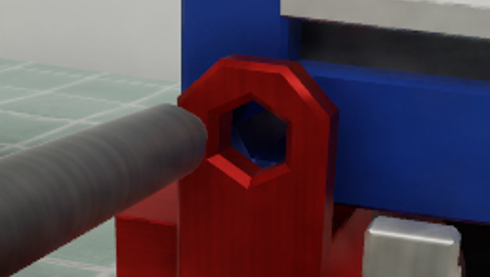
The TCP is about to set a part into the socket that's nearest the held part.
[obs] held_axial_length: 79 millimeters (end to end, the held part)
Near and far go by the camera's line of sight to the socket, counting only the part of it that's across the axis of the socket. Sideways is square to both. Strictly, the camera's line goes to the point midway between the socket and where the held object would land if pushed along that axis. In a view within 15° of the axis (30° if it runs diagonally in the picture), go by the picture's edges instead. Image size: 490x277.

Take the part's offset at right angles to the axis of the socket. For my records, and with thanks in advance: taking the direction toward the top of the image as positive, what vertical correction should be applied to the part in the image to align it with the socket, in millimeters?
-4 mm

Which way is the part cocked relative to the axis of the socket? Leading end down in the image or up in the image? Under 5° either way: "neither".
neither

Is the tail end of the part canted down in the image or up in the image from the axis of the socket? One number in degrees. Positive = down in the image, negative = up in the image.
-1

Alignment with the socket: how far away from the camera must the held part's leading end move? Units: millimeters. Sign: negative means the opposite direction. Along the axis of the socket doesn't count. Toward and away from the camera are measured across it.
-2
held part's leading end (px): (188, 132)
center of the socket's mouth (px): (249, 141)
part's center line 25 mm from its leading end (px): (19, 208)
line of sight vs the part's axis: 31°
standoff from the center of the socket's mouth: 6 mm
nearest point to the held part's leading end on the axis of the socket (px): (226, 155)
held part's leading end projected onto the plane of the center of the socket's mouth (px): (213, 119)
